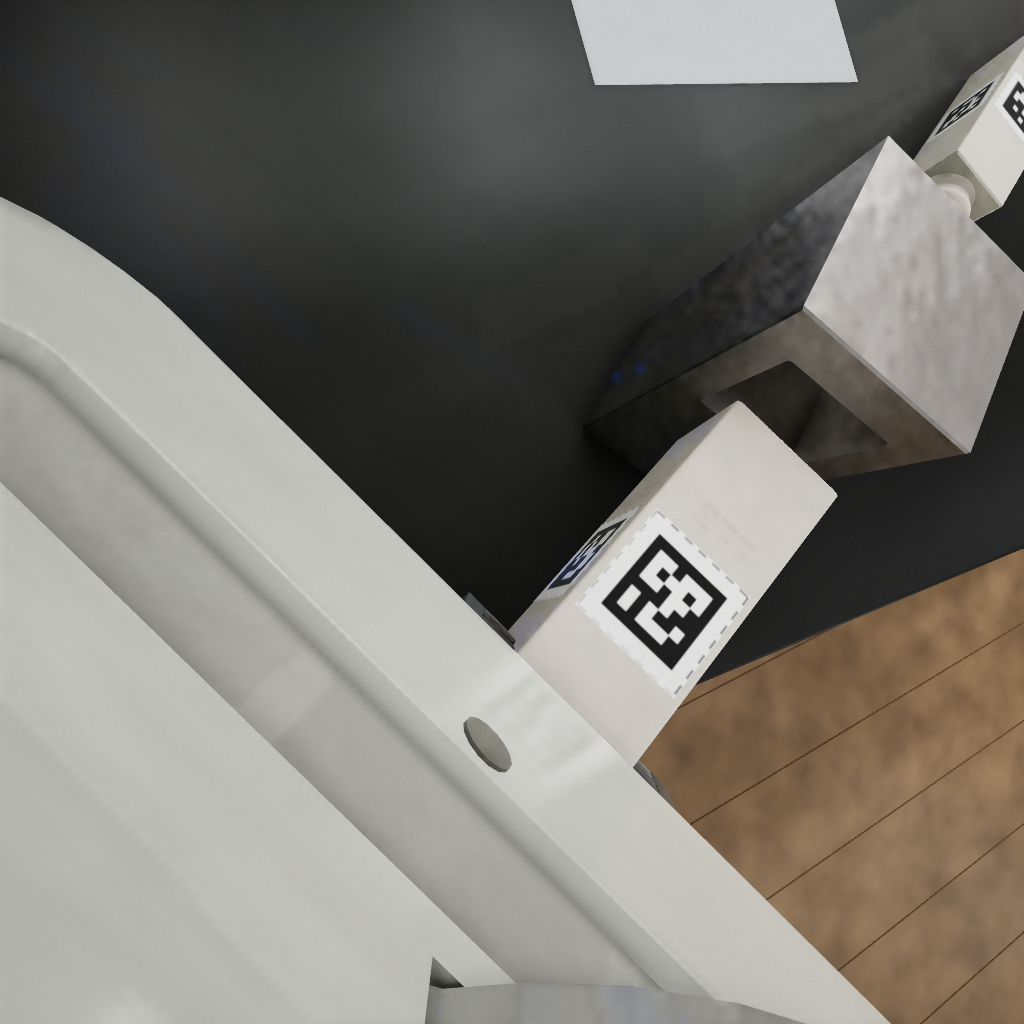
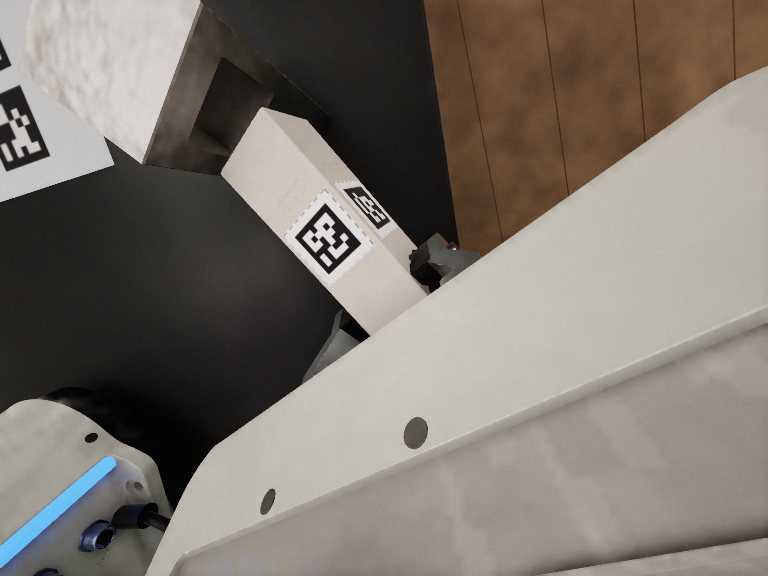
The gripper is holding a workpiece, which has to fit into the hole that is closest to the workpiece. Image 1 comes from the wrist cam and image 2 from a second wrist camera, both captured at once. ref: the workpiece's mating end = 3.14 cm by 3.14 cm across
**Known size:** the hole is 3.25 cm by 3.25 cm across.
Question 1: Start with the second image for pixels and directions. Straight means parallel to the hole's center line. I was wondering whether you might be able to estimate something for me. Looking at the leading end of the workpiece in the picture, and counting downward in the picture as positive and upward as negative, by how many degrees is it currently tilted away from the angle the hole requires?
-12°
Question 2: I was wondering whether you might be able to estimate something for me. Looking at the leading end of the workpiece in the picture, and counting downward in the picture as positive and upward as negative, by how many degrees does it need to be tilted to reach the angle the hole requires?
+12°
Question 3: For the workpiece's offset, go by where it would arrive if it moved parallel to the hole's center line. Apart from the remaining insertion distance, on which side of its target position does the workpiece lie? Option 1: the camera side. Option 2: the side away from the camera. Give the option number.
2
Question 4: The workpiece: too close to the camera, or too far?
Too far
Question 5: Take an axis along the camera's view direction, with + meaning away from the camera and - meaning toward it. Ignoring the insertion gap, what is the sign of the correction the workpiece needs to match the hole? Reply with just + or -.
-
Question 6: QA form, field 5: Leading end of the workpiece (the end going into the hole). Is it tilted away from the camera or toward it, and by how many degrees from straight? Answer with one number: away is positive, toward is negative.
-4°
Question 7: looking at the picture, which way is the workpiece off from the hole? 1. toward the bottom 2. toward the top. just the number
1
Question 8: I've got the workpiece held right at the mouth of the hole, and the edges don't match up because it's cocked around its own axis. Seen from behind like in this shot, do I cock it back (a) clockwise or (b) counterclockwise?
a
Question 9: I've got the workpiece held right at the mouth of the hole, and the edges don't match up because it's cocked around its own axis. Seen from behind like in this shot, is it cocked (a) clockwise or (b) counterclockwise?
b
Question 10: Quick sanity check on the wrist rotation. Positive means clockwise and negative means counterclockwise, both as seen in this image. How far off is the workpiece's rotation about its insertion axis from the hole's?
-9°
